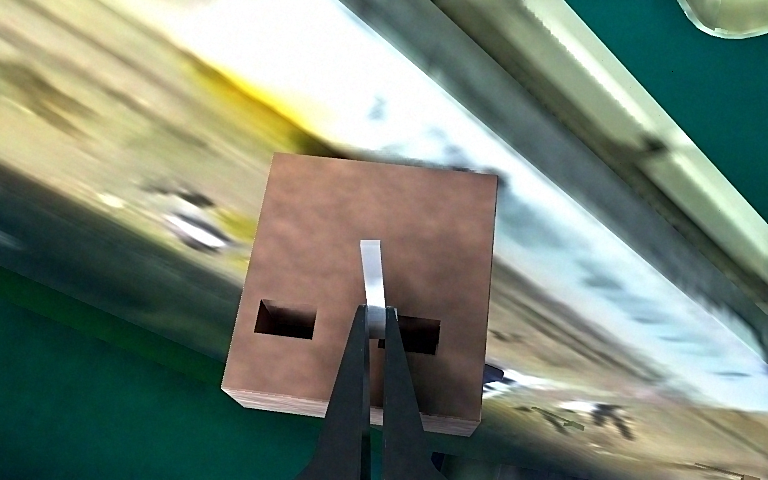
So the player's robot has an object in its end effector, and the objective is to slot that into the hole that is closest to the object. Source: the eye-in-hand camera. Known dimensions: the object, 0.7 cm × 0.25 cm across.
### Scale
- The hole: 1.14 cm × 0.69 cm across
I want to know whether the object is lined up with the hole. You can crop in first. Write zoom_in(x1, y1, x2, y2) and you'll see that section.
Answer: zoom_in(280, 210, 480, 410)
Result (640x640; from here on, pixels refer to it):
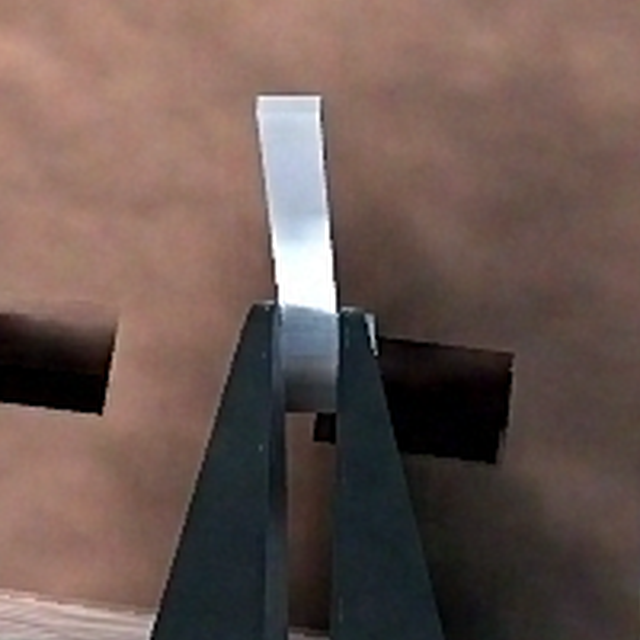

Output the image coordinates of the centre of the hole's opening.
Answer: (414,396)

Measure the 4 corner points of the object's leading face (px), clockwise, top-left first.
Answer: (257,374), (376,374), (376,413), (255,412)

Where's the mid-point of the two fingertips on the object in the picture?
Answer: (311,282)

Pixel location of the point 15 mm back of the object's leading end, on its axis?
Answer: (302,259)

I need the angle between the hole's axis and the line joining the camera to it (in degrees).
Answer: 15

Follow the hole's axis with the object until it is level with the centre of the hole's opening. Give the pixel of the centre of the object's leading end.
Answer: (317,409)

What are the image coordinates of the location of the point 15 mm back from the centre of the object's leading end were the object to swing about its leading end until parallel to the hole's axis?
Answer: (308,315)

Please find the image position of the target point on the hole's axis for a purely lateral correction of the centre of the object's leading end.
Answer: (415,380)

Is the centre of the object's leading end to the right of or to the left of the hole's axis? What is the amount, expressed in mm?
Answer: 5.8 mm left

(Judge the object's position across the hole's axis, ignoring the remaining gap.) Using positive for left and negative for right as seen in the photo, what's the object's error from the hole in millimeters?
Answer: +5.8 mm

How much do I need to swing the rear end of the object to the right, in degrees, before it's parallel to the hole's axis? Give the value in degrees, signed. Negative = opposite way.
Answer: +1

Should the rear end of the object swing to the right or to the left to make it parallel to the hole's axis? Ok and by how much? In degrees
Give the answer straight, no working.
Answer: 1 degree right

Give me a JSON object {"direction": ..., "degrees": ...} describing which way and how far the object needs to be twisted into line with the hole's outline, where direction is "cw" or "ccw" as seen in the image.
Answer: {"direction": "cw", "degrees": 6}

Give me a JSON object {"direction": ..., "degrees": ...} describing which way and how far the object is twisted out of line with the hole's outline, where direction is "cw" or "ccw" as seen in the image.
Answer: {"direction": "ccw", "degrees": 6}

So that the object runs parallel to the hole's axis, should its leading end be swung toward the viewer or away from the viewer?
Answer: away

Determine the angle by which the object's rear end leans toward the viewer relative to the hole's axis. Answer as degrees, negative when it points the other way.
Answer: -12

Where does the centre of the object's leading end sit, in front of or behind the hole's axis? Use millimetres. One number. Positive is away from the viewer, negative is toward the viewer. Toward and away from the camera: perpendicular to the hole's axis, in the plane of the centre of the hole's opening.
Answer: -0.7

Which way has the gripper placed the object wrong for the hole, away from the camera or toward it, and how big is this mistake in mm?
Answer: Toward the camera, 0.7 mm.

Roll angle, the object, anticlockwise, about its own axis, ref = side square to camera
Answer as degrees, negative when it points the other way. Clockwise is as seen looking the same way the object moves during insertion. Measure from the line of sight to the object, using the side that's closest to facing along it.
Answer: -7
